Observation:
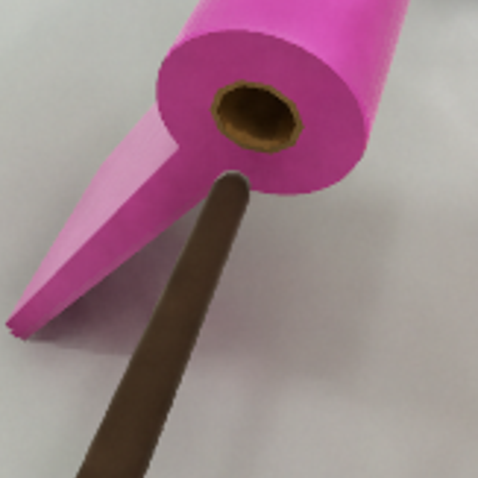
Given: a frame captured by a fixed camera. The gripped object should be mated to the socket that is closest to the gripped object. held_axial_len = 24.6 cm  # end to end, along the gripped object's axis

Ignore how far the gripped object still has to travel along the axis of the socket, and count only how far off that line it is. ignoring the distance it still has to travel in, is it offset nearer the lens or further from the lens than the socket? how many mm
further from the lens, 7.1 mm

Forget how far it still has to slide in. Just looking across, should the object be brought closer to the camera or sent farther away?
closer

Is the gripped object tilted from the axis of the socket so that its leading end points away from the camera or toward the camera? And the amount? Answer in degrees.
1 degree away
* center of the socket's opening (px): (255, 118)
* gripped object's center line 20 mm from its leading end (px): (167, 342)
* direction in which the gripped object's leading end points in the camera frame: [0.39, -0.60, 0.70]
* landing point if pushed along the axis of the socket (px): (242, 164)
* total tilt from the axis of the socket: 1 degree
